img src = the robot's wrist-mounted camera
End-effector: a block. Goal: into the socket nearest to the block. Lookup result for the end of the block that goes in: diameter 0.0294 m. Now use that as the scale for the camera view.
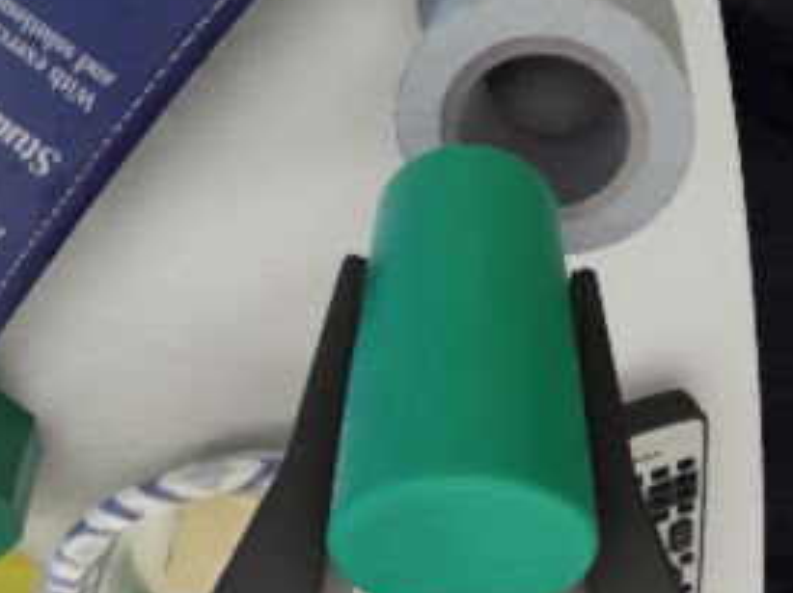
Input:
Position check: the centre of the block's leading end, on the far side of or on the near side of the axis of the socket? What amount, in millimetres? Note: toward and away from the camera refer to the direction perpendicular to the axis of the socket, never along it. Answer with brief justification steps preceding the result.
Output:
Leading end at (467, 220), socket at (543, 134)
Gap along the axis ≈ 22.2 mm
Pushed straight in, it lands at (487, 151)
Its miss has a component of 29.9 px to the far side
Scale that way ≈ 4.88 px/mm
Offset = 29.9 / 4.88 = 6.1 mm
Answer: 6.1 mm to the far side
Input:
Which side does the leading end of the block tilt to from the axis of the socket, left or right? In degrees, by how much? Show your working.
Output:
Leading end at (467, 220)
50 mm back along its center line: (465, 476)
If it were straight, that would be at (394, 464)
The difference has a component of 71.4 px right
At about 8.78 px/mm, that's 71.4 / 8.78 = 8.1 mm
Its tail end leans asin(8.1 / 50) = 9° that way, so its leading end points left
Answer: 9 degrees left
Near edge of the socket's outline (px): (563, 56)
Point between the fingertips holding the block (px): (476, 277)
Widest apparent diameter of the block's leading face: 183 px
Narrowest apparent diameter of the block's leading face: 148 px
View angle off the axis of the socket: 29 degrees
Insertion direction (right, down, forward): [0.18, -0.54, 0.82]
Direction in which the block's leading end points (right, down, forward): [0.02, -0.57, 0.82]
